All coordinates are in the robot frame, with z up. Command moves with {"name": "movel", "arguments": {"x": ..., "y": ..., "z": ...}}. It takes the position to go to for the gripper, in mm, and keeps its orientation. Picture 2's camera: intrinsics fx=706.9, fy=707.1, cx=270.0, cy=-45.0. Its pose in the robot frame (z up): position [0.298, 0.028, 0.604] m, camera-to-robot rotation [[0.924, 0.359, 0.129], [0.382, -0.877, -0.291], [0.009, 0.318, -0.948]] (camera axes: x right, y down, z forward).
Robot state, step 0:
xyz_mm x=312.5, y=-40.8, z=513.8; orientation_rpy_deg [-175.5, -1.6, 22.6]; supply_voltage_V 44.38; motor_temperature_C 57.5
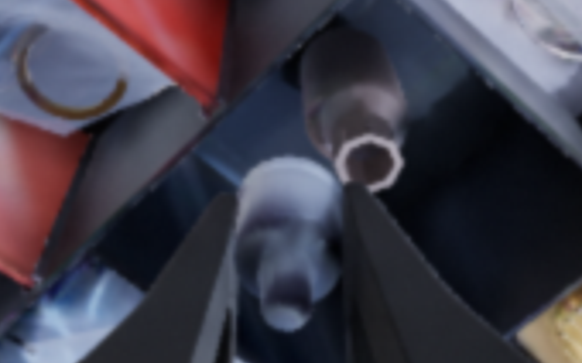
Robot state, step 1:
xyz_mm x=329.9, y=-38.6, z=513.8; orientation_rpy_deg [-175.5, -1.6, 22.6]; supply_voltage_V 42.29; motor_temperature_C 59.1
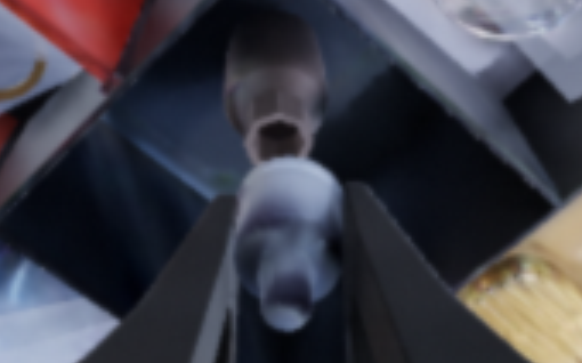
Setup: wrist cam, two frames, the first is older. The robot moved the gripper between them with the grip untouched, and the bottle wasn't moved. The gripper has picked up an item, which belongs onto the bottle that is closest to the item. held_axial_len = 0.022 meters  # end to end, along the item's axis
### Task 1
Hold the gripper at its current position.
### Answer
{"name": "movel", "arguments": {"x": 329.9, "y": -38.6, "z": 513.8}}
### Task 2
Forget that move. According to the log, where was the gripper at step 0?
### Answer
x=312.5, y=-40.8, z=513.8
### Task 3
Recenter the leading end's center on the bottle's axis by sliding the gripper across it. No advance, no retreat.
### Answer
{"name": "movel", "arguments": {"x": 329.9, "y": -42.8, "z": 513.8}}
